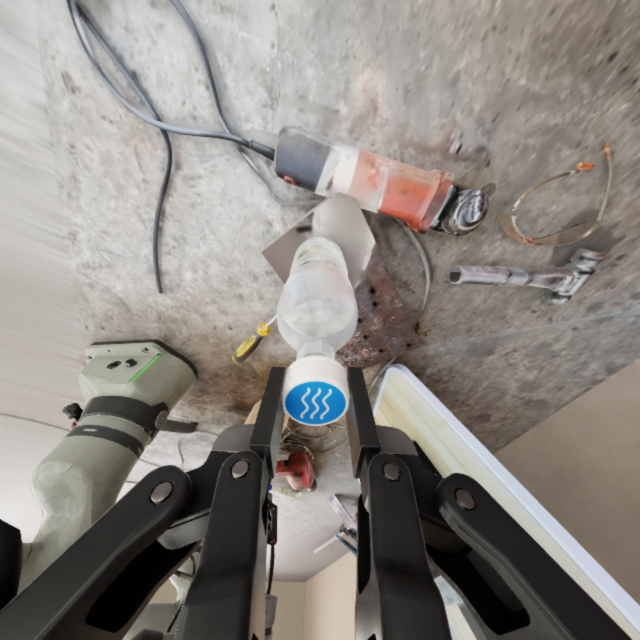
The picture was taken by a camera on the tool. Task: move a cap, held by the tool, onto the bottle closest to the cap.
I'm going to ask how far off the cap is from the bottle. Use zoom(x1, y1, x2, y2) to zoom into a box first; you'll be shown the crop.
zoom(250, 280, 410, 440)
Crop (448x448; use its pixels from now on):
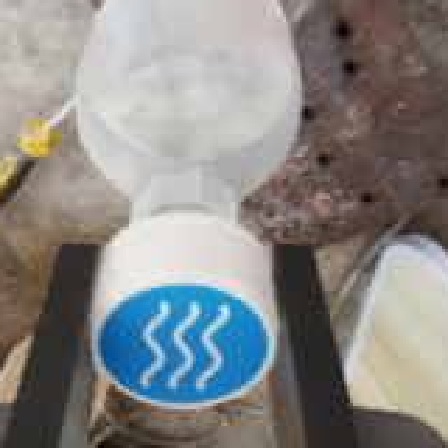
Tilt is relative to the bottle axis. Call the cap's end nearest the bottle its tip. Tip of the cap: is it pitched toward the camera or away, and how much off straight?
Away, 6°
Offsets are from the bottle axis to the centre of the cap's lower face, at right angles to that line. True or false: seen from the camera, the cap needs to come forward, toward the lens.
False
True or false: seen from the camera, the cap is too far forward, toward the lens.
True
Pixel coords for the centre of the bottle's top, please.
[184, 238]
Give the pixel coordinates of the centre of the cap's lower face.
[185, 283]
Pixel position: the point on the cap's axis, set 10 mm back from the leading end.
[184, 327]
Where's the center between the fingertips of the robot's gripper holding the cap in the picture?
[184, 286]
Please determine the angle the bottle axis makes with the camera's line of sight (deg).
45°
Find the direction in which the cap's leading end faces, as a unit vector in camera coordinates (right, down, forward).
[0.00, -0.46, 0.89]
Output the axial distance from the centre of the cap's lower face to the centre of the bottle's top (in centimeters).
2.76 cm
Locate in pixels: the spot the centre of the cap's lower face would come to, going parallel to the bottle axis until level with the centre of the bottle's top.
[186, 182]
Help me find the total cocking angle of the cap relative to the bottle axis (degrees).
6°
